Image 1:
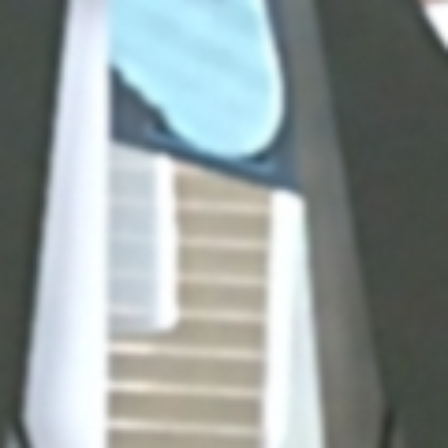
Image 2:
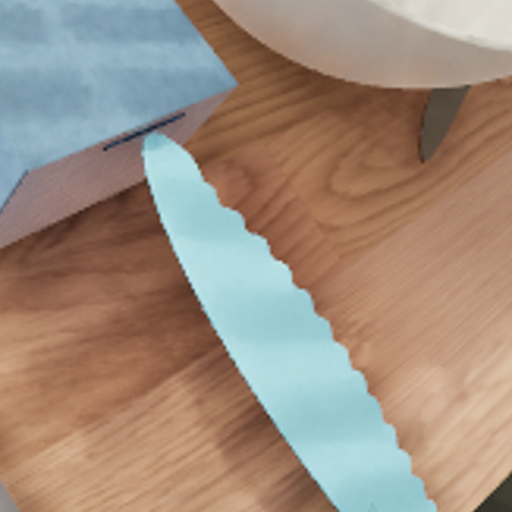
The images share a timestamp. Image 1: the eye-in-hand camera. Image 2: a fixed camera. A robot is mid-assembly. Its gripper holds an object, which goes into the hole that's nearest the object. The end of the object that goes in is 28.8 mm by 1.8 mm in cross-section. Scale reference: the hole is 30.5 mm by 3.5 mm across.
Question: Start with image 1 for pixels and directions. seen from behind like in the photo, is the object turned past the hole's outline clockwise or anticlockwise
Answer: clockwise
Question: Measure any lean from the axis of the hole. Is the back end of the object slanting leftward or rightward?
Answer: It slants leftward.
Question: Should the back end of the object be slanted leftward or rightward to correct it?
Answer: It should be slanted rightward.
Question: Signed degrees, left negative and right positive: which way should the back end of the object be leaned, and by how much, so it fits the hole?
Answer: +2°
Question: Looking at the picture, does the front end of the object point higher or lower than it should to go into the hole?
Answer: lower
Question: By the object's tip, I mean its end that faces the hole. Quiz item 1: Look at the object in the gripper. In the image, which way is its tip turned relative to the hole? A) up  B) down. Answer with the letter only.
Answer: B
